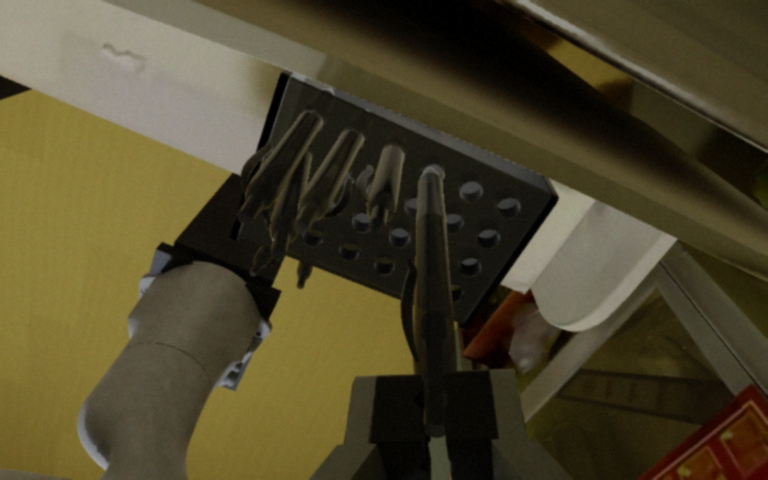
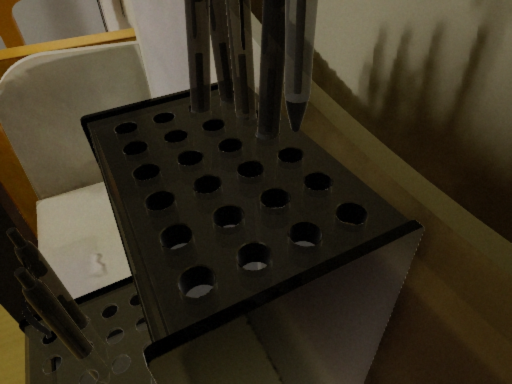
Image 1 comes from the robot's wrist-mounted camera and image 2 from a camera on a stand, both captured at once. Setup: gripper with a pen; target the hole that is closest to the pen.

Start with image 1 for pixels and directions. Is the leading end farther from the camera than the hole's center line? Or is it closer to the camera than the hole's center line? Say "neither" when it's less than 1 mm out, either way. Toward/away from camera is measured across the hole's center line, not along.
Closer
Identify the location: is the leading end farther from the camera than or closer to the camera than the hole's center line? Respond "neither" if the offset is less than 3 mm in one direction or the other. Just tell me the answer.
Closer
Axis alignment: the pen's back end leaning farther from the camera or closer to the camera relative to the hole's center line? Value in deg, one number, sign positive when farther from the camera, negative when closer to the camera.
-1
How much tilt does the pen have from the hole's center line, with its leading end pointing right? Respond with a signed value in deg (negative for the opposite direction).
1
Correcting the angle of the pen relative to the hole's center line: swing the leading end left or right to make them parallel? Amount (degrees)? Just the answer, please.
1 degree left
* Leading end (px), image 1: x=429, y=170
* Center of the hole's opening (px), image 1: x=433, y=175
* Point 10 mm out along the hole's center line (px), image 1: x=433, y=183
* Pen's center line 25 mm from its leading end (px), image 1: x=430, y=192
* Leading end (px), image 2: x=295, y=130
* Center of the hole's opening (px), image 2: x=290, y=154
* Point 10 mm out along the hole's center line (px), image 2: x=291, y=134
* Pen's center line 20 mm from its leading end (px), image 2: x=297, y=85
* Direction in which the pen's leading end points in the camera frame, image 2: [0.03, 0.77, 0.64]
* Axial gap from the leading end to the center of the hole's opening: 8 mm
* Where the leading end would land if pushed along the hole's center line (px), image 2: x=294, y=147
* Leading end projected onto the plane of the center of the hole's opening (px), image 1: x=429, y=163
